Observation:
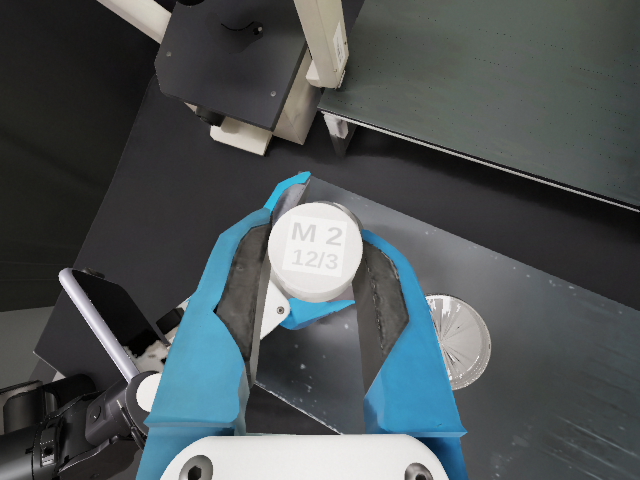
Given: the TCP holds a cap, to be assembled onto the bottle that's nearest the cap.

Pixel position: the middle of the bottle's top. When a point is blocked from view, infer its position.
(320, 228)
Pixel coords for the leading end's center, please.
(315, 260)
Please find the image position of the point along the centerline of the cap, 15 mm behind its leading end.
(315, 252)
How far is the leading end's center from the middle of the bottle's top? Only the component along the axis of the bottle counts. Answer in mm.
Unclear from nearly end-on: roughly 26 to 46 mm. A look from the side would help.
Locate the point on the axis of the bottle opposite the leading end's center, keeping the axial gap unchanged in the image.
(310, 220)
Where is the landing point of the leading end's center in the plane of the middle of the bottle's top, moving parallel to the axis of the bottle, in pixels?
(325, 261)
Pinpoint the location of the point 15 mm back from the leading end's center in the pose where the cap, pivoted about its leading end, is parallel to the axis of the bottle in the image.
(309, 260)
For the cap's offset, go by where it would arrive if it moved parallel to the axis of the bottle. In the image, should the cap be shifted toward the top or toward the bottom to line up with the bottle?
Toward the top
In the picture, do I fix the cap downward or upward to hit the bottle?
Fix it upward in the picture.
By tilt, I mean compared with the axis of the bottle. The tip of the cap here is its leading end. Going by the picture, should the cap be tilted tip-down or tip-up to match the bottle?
tip-up
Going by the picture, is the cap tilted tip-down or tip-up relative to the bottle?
tip-down
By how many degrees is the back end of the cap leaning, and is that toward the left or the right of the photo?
10°, toward the right.
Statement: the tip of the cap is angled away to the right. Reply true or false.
false
